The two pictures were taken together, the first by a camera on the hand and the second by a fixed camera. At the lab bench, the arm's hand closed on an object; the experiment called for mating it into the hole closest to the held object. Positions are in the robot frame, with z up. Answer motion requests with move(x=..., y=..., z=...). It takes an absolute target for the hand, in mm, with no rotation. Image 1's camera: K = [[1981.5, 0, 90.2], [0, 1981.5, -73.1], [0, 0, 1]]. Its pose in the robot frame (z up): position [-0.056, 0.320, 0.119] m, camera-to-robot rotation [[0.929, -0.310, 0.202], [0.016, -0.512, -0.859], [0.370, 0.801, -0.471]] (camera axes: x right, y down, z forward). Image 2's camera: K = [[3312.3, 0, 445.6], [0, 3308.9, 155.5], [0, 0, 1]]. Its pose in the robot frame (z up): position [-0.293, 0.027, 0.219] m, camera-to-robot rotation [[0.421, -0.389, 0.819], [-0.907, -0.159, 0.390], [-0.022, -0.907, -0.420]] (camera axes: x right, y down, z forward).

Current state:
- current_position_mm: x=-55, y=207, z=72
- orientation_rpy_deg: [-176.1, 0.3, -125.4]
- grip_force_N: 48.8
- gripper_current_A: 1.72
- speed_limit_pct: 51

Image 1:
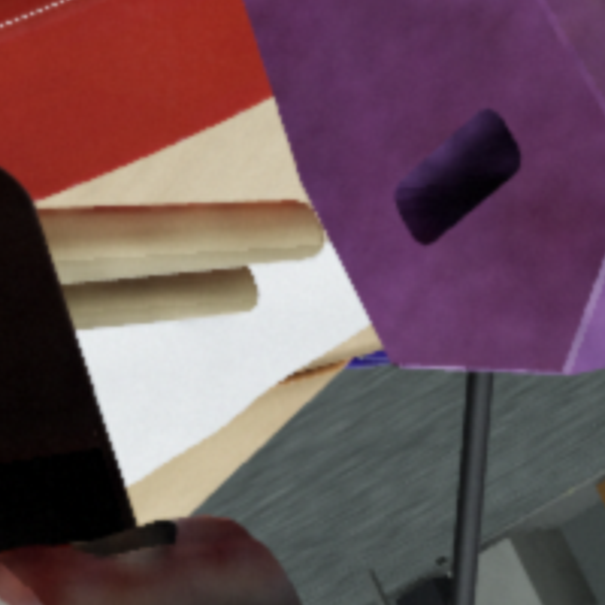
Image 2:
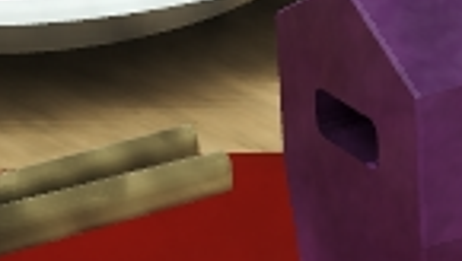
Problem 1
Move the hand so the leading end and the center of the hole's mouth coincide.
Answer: move(x=-37, y=200, z=69)
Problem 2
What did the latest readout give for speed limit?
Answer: 51%
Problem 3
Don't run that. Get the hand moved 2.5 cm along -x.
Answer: move(x=-80, y=207, z=72)
